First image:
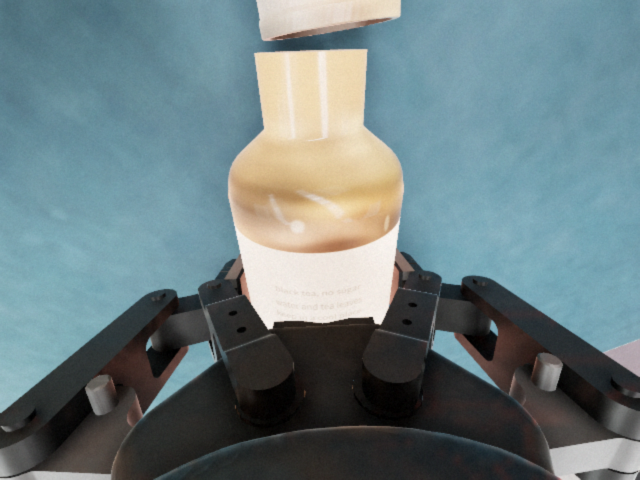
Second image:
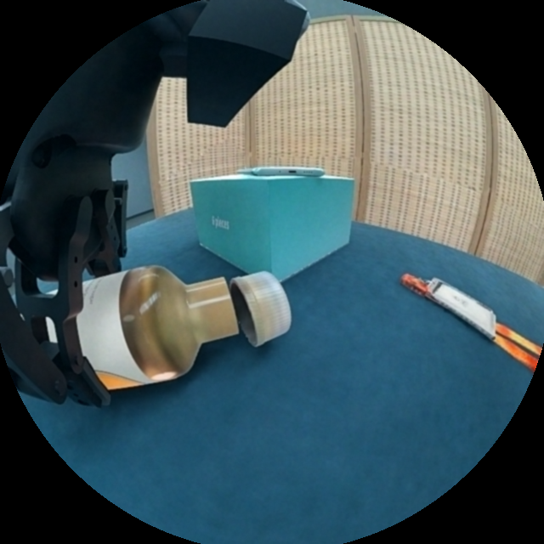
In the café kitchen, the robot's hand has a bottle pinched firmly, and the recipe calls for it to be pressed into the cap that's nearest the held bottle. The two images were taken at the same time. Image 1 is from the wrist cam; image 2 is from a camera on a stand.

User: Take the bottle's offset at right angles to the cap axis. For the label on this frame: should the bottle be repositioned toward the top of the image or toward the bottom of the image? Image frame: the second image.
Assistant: Bottom

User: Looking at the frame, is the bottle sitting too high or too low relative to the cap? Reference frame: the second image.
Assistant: Too high

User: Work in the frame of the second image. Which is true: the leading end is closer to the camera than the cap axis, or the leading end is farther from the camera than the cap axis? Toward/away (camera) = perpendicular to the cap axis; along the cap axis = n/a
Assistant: Farther

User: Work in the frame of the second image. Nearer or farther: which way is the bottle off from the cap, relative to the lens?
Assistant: Farther

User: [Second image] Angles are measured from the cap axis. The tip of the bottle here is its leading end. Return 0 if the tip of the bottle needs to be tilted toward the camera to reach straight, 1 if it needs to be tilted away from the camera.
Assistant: 1

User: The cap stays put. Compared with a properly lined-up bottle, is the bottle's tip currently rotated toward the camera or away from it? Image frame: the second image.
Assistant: The tip is rotated 5.0° toward the camera.

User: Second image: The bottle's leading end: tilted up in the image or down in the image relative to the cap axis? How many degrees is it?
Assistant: Down, 3.6 degrees

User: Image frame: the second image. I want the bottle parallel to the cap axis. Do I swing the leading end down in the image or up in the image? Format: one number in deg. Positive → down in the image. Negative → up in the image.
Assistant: -3.6

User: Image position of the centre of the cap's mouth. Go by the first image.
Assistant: [329, 29]

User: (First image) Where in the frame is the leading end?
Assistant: [310, 51]

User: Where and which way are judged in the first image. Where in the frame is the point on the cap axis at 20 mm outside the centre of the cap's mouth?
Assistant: [336, 101]

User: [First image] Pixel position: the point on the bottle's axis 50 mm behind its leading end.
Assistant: [316, 199]

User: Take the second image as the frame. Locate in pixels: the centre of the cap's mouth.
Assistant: [242, 313]

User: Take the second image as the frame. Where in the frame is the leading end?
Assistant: [230, 305]

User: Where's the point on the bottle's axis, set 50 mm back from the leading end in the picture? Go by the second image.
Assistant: [150, 324]

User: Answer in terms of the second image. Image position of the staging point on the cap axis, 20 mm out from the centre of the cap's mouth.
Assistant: [209, 324]

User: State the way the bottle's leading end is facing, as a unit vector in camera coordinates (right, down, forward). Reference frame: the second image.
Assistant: [0.92, -0.22, 0.32]

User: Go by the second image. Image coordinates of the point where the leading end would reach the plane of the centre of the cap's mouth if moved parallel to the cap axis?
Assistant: [237, 303]

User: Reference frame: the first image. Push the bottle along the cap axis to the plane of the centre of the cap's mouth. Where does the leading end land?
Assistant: [308, 32]
